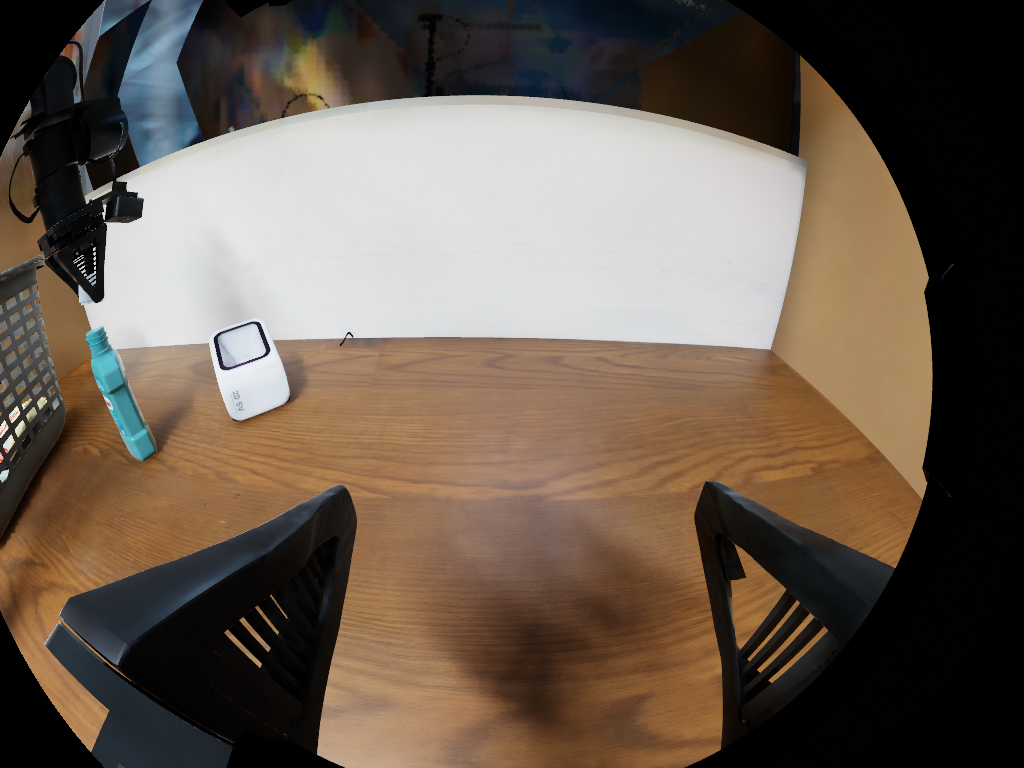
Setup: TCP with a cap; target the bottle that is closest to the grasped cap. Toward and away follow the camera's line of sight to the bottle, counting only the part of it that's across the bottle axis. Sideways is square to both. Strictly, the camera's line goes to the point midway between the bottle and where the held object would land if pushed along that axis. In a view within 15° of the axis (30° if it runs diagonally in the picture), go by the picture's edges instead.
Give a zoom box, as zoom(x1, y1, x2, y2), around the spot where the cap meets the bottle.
zoom(30, 260, 140, 370)
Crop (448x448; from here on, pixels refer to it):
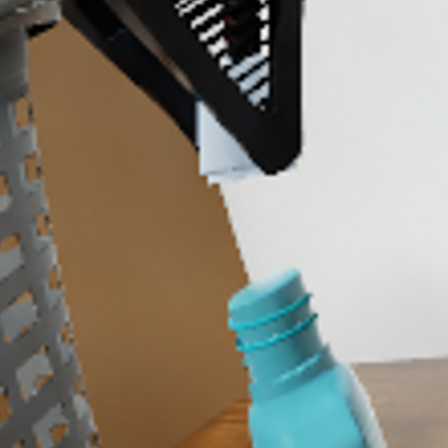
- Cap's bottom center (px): (252, 176)
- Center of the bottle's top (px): (262, 284)
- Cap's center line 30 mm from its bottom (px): (248, 68)
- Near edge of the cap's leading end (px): (253, 176)
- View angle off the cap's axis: 90°
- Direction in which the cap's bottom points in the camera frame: [-0.06, 0.96, 0.27]
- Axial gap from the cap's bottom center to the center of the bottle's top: 0.0297 m
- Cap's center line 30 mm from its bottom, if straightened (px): (226, 74)
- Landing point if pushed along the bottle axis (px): (280, 274)
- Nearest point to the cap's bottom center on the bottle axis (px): (234, 185)

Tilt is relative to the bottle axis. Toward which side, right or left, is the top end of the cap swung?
right

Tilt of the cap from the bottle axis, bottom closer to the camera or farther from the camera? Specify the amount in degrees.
Closer, 6°

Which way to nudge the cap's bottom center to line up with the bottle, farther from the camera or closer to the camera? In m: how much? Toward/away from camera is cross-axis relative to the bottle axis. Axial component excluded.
Can't tell exactly from this view: probably between 0.0140 m closer and 0.0150 m farther. A closer look or another angle would help.

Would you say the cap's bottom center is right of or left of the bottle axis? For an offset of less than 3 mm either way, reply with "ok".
Right

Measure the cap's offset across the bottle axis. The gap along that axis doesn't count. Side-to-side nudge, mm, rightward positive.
-6.4 mm
